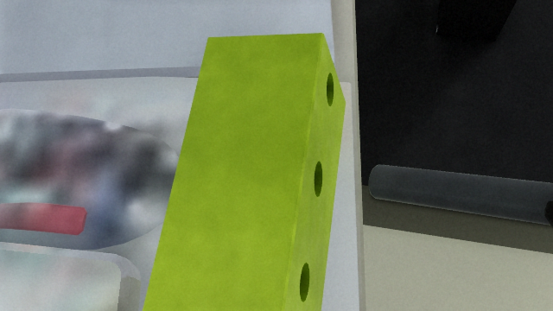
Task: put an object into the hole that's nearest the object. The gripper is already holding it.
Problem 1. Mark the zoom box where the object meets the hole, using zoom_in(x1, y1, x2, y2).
zoom_in(210, 40, 480, 310)
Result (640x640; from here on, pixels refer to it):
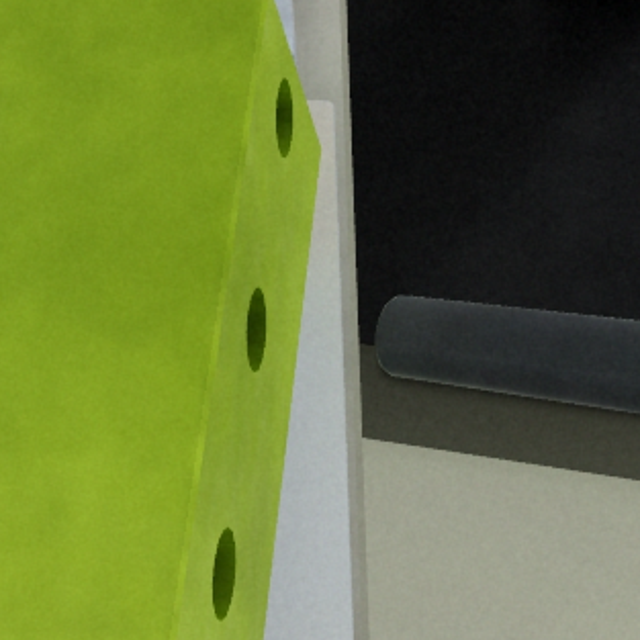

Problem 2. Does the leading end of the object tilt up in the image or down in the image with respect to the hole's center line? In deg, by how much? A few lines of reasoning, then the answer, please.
Leading end at (393, 334)
20 mm back along its center line: (563, 356)
If it were straight, that would be at (581, 342)
The difference has a component of 14.9 px down in the image
At about 9.57 px/mm, that's 14.9 / 9.57 = 1.6 mm
Its rear end leans asin(1.6 / 20) = 5° that way, so its leading end points up in the image
Final answer: Up, 5°

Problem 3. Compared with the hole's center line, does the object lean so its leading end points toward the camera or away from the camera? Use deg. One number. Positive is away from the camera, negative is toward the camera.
23
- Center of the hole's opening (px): (256, 329)
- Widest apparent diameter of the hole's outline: 85 px
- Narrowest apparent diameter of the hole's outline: 20 px
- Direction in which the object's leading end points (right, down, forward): [-0.75, -0.08, 0.65]
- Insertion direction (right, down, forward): [-0.95, -0.03, 0.30]
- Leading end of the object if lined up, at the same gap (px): (393, 335)
